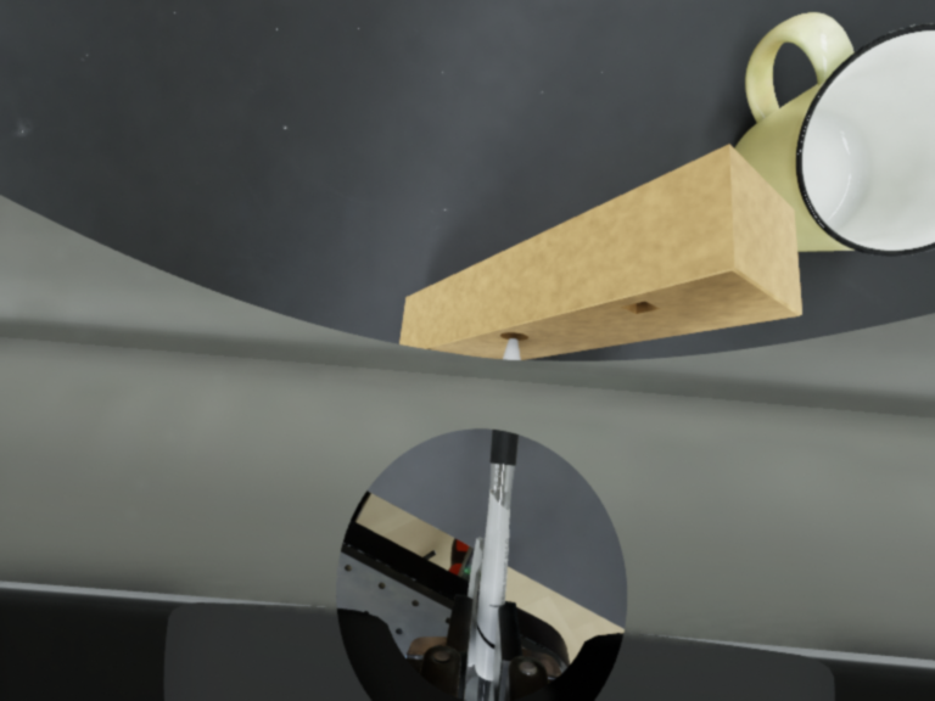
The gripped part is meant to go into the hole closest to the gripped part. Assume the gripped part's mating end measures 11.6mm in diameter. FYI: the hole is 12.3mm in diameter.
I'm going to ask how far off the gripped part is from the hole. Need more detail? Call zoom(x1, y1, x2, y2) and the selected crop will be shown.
zoom(440, 260, 570, 390)
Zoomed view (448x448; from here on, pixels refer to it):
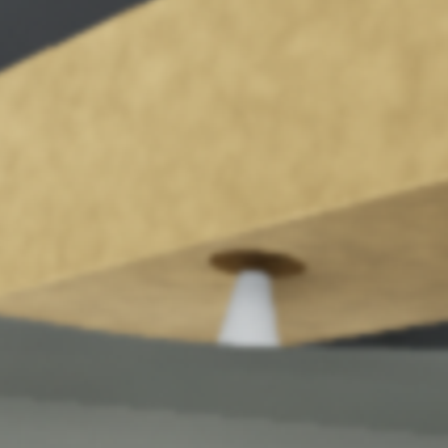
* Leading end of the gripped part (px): [254, 274]
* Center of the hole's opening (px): [257, 264]
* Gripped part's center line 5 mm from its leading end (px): [250, 312]
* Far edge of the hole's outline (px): [255, 277]
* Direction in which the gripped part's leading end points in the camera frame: [0.10, -0.97, 0.21]
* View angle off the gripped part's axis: 76°
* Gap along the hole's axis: 0.3 mm
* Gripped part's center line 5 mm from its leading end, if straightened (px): [251, 312]
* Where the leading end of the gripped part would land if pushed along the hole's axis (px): [254, 271]
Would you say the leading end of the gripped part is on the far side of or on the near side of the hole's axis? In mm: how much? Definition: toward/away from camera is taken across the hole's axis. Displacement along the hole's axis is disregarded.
3.4 mm to the far side
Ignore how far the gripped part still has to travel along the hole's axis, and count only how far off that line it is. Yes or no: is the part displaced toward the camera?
No
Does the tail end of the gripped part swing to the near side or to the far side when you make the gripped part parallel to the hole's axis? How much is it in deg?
1° to the near side
